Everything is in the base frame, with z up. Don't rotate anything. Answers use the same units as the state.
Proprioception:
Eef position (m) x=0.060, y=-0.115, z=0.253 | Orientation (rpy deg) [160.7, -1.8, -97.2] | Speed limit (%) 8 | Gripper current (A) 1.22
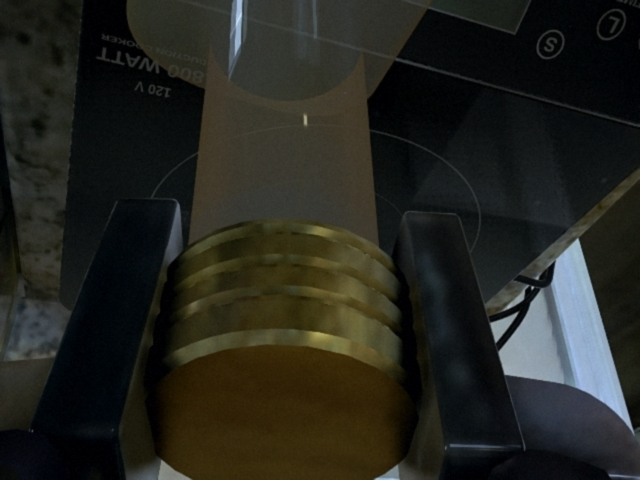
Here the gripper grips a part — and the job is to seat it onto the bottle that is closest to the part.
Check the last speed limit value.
8%
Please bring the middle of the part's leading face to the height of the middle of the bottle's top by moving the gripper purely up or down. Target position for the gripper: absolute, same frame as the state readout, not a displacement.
x=0.060, y=-0.115, z=0.247
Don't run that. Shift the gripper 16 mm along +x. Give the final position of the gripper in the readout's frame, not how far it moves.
x=0.076, y=-0.115, z=0.253
